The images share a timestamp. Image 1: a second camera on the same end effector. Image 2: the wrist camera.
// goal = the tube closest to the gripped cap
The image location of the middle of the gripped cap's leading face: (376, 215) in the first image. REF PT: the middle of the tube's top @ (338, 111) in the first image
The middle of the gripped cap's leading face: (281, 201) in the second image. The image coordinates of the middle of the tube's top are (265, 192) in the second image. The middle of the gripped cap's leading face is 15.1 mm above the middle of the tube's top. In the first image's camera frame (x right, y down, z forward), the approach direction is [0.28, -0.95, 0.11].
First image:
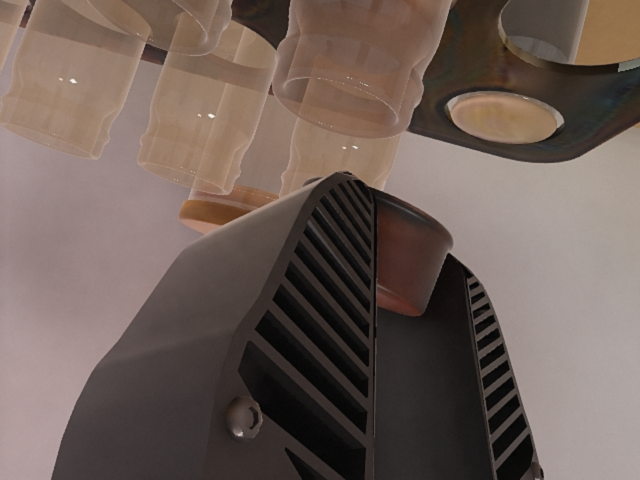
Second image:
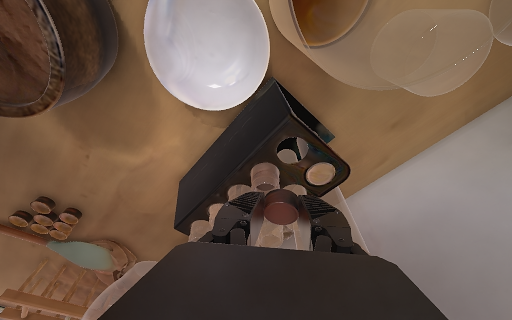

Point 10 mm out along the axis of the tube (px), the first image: (323, 162)
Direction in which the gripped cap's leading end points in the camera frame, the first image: [0.40, -0.90, 0.17]
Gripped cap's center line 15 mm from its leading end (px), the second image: (280, 214)
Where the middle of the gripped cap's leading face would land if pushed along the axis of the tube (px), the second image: (280, 189)
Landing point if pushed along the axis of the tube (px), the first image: (397, 142)
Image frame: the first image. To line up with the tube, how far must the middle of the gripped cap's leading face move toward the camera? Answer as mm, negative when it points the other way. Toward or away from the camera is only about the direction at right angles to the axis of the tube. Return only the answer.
7.3
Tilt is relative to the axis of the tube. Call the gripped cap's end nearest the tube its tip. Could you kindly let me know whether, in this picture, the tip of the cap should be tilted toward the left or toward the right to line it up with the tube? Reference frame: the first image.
The tip should be tilted toward the left.
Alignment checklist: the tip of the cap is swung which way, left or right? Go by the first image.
right
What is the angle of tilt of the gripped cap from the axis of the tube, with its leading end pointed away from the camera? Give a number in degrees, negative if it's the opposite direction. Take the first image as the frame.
3
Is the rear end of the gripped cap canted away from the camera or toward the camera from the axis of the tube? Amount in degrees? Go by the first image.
Toward, 3°
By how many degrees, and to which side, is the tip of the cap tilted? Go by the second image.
8° to the right
